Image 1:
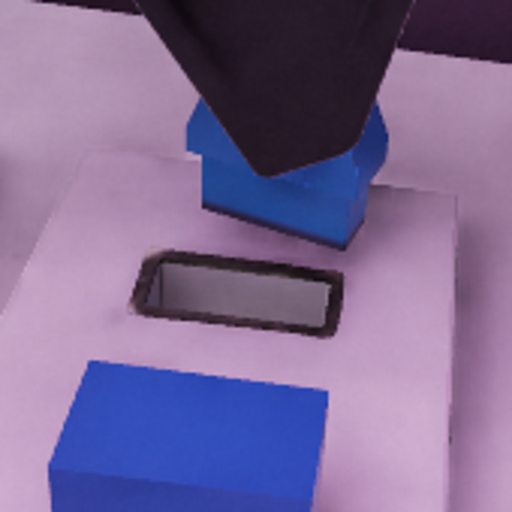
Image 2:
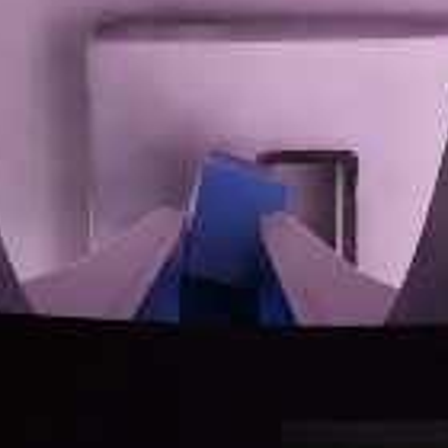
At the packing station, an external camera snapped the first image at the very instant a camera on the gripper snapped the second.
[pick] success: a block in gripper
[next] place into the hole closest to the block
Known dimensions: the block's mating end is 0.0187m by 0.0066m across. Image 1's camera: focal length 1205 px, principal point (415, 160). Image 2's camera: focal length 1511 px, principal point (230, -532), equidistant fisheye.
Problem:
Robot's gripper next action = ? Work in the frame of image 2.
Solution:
Roll the block 15.9° anticlockwise, as seen from its rear end. Shift the block 9.7 mm to the right and 4.4 mm further from the camera. Then slide it straight in.
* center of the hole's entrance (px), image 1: (239, 291)
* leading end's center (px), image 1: (283, 215)
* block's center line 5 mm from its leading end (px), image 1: (285, 181)
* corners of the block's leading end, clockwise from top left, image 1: (225, 180), (364, 222), (344, 252), (200, 208)
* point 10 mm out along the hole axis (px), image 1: (243, 223)
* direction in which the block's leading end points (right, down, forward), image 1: [-0.11, 0.83, 0.55]
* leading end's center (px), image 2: (218, 230)
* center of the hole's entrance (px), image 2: (306, 244)
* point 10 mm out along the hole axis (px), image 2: (312, 276)
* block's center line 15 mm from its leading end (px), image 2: (216, 281)
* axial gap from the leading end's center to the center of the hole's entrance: 3.8 mm
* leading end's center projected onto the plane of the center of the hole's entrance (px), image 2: (217, 219)
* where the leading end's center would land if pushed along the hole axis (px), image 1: (281, 240)
